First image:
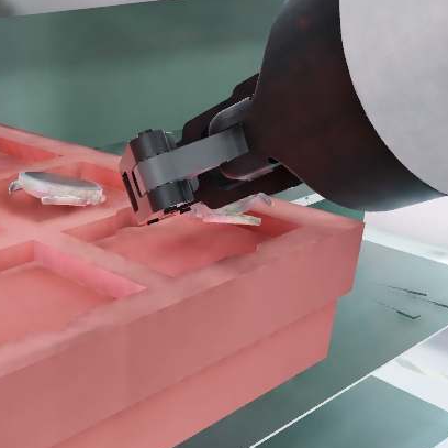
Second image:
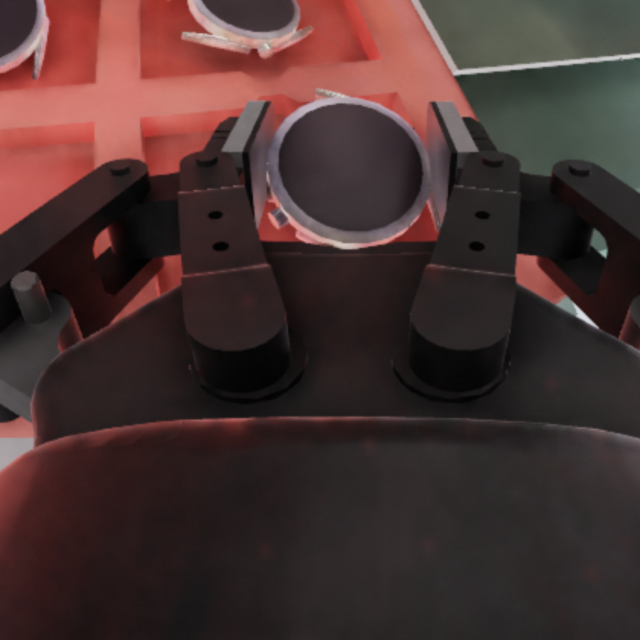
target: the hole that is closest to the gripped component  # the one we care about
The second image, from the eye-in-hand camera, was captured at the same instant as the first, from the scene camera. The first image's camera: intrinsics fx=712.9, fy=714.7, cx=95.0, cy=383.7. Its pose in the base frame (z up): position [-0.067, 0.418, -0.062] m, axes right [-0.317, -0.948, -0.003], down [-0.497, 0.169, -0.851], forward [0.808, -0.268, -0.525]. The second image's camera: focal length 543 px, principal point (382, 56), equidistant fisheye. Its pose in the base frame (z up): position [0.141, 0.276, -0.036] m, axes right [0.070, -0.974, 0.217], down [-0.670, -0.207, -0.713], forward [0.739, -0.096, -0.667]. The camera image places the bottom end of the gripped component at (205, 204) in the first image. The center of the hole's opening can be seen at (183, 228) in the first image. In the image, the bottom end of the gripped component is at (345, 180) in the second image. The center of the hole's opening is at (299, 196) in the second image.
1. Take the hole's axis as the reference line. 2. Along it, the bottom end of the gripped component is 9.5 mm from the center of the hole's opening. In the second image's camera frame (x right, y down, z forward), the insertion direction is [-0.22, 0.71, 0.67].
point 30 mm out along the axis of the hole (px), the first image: (187, 164)
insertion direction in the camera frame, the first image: [0.00, 0.85, 0.52]
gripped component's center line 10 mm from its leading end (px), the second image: (351, 164)
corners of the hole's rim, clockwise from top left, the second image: (138, 107), (394, 83), (486, 282), (165, 352)
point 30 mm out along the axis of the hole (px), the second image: (311, 136)
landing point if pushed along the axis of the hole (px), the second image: (340, 197)
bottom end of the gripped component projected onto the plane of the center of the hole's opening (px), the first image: (204, 224)
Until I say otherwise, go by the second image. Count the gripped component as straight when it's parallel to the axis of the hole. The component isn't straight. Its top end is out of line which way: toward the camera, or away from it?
toward
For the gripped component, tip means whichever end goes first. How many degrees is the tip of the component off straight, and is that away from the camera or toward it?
6°, away from the camera
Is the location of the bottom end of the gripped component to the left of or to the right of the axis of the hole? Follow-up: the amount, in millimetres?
12 mm right
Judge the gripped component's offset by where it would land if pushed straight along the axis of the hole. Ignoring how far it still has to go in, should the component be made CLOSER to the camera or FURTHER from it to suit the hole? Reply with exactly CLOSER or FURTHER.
CLOSER
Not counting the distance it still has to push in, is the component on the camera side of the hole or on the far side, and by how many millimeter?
On the far side, 3 mm.
